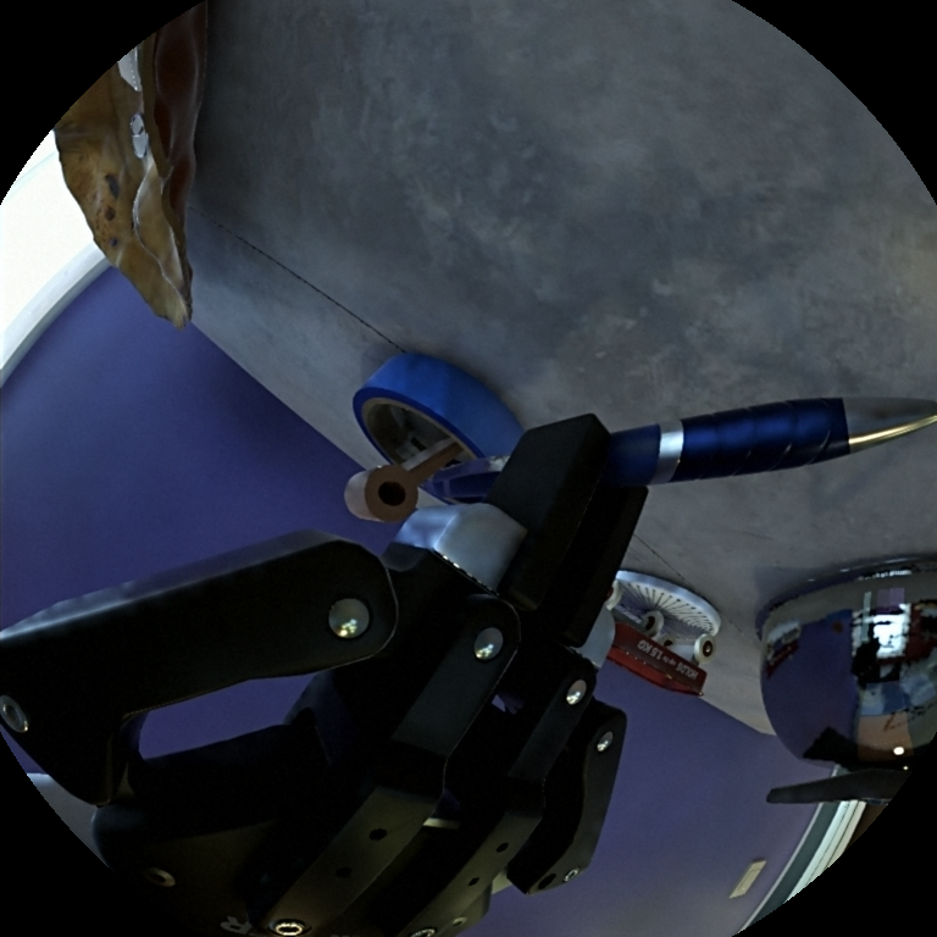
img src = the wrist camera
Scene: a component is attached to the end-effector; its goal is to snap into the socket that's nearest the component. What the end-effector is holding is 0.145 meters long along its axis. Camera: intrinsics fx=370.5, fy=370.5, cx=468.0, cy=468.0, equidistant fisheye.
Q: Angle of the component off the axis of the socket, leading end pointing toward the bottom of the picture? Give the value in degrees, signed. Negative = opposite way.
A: 1
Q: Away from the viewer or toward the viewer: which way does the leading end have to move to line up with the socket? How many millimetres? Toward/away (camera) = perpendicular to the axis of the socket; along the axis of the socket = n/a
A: toward, 4.7 mm
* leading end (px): (428, 485)
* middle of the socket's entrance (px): (392, 493)
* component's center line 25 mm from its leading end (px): (462, 481)
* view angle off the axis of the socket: 20°
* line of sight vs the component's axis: 26°
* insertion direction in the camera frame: [-0.52, 0.08, 0.85]
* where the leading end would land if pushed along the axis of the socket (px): (401, 488)
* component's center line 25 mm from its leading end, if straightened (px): (461, 482)
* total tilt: 1°
